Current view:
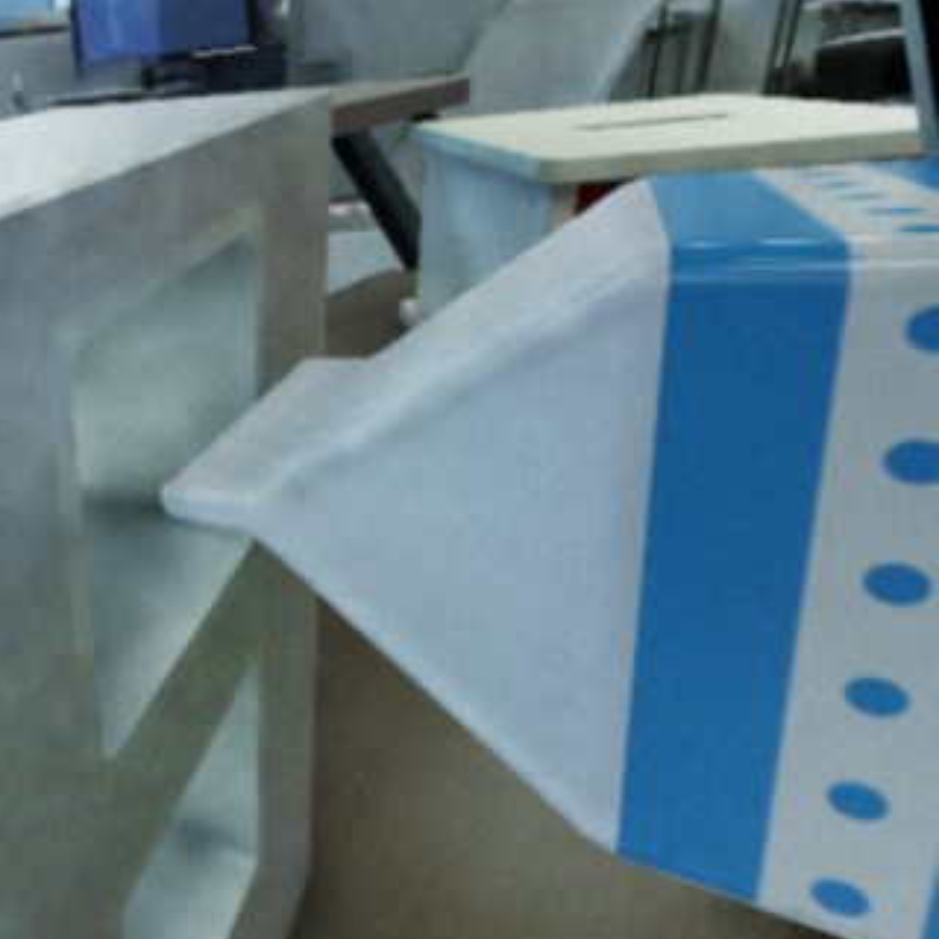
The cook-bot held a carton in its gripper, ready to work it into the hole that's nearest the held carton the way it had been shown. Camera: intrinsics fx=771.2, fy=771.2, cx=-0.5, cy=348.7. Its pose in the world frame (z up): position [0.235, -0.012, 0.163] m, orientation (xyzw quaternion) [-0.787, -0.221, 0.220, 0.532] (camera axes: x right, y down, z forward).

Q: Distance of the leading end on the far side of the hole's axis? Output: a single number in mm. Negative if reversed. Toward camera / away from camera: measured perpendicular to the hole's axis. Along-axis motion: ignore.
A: 0.9

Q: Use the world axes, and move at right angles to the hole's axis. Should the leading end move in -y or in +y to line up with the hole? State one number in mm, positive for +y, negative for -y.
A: -3.6

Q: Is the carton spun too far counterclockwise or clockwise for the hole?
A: Clockwise

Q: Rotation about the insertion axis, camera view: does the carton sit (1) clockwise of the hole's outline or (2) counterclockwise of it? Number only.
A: 1

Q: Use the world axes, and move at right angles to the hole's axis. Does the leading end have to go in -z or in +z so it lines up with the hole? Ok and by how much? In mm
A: 4.5 mm -z

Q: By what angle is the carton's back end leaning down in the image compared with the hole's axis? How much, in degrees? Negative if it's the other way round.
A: -3

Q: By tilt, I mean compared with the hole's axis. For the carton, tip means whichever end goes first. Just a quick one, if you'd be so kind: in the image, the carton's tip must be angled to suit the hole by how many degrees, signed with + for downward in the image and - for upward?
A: -3°

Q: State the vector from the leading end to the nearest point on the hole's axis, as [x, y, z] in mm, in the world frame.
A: [0.0, -3.6, -4.5]

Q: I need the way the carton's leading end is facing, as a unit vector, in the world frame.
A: [-1.00, 0.01, -0.07]

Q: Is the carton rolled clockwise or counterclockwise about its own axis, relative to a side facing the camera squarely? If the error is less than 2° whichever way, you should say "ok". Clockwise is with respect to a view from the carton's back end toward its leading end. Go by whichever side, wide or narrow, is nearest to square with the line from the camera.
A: counterclockwise

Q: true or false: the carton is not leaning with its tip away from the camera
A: false

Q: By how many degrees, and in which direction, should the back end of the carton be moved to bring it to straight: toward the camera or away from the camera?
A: 3°, away from the camera

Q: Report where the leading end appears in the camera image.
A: [242, 422]

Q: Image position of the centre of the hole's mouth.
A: [188, 469]

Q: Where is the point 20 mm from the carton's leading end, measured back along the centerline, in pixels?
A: [476, 447]

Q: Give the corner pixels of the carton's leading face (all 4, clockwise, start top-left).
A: [156, 482], [300, 355], [301, 380], [159, 517]

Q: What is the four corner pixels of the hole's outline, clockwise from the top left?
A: [66, 352], [255, 224], [257, 535], [105, 771]

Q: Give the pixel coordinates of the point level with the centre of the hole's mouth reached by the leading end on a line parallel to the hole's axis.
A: [201, 415]
